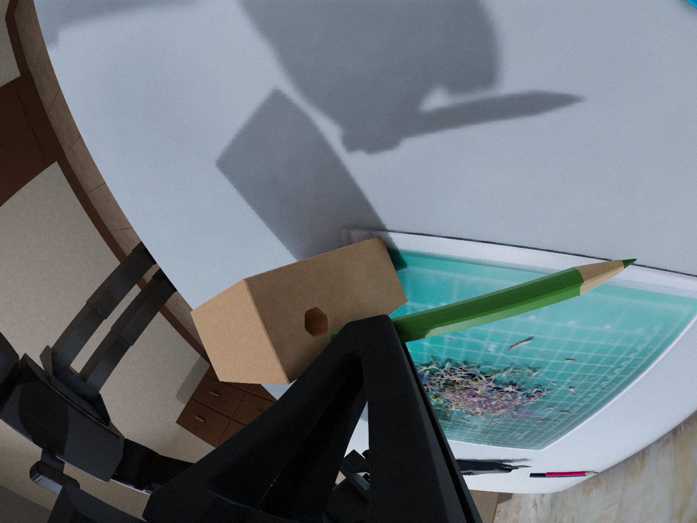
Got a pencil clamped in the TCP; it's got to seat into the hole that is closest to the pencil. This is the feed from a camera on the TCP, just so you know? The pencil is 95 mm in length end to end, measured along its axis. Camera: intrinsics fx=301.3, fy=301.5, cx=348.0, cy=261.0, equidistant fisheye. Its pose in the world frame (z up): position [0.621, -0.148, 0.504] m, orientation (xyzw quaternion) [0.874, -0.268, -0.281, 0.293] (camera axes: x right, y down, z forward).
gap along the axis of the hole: 6 mm
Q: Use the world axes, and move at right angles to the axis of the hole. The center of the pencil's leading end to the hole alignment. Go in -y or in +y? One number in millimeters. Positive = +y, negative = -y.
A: 7
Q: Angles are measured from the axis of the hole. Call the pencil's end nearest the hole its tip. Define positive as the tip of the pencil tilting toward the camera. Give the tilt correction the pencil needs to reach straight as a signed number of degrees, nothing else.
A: -15
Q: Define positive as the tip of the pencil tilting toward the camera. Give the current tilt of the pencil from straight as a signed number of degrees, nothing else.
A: 15
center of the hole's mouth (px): [316, 322]
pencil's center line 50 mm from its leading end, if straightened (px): [482, 311]
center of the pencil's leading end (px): [335, 343]
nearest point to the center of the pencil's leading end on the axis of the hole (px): [327, 319]
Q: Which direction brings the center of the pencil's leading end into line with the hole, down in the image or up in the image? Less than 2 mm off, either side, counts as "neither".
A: up
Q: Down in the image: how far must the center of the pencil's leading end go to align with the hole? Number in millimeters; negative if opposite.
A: -8
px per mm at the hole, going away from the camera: 2.3
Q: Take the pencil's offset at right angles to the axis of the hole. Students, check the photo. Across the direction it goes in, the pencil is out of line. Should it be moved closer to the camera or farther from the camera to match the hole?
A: Closer
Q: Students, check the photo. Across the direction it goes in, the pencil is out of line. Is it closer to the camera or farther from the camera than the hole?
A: Farther
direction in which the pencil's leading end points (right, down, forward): [-0.85, 0.28, 0.44]
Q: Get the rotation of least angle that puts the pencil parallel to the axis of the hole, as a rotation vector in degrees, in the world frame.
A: [0, -10, 11]
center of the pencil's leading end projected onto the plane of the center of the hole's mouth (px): [324, 344]
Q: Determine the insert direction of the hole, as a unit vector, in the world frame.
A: [-1.00, 0.00, 0.00]
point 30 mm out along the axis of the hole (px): [385, 304]
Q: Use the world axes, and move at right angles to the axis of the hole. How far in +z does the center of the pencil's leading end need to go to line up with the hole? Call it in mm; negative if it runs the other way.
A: -4
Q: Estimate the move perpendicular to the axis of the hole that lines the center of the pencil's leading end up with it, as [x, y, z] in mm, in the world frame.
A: [0.0, 6.8, -4.5]
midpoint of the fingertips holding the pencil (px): [375, 329]
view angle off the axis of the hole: 40 degrees
